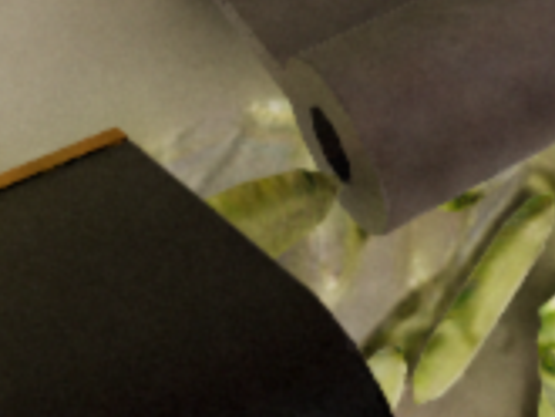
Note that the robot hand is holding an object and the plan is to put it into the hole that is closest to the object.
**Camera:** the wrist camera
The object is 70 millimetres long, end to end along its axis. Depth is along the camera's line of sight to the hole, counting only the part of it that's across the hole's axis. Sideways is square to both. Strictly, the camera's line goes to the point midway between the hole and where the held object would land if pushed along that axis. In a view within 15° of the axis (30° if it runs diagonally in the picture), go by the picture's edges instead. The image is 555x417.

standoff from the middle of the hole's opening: 1 mm
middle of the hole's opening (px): [330, 145]

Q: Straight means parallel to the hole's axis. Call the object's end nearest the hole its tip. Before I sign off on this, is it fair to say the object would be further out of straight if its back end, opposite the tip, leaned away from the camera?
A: Yes
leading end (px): [339, 180]
